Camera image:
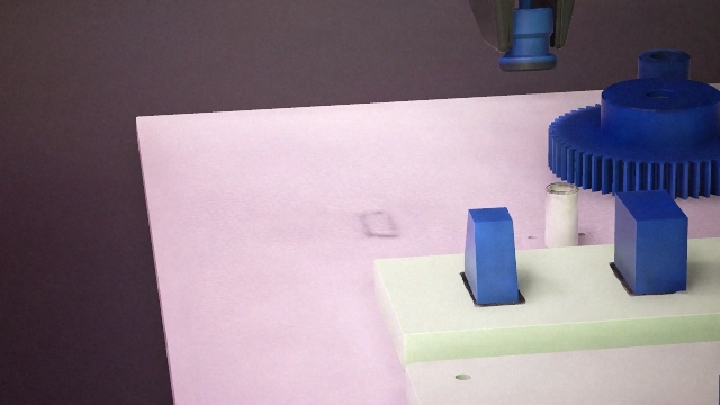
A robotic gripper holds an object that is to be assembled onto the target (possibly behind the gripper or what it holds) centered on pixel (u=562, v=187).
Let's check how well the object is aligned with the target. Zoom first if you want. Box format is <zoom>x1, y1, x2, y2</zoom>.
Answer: <zoom>370, 0, 700, 330</zoom>
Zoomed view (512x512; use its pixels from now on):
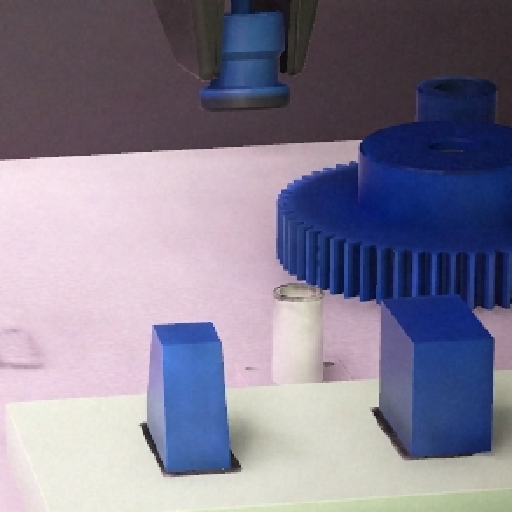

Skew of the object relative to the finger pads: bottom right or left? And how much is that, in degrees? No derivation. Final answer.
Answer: 0°

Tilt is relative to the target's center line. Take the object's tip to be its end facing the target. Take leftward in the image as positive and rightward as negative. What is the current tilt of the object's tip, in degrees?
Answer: -3°

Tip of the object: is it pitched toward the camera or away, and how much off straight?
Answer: Toward, 13°

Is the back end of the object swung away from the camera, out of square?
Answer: Yes
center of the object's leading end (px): (245, 108)
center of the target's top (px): (298, 290)
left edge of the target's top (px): (271, 290)
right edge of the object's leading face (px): (291, 106)
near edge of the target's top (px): (298, 299)
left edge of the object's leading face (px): (199, 110)
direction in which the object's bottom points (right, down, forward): [0.05, 0.99, 0.10]

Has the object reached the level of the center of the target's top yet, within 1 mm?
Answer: no
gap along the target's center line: 31.1 mm
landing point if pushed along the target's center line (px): (244, 295)
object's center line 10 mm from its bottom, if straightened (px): (245, 46)
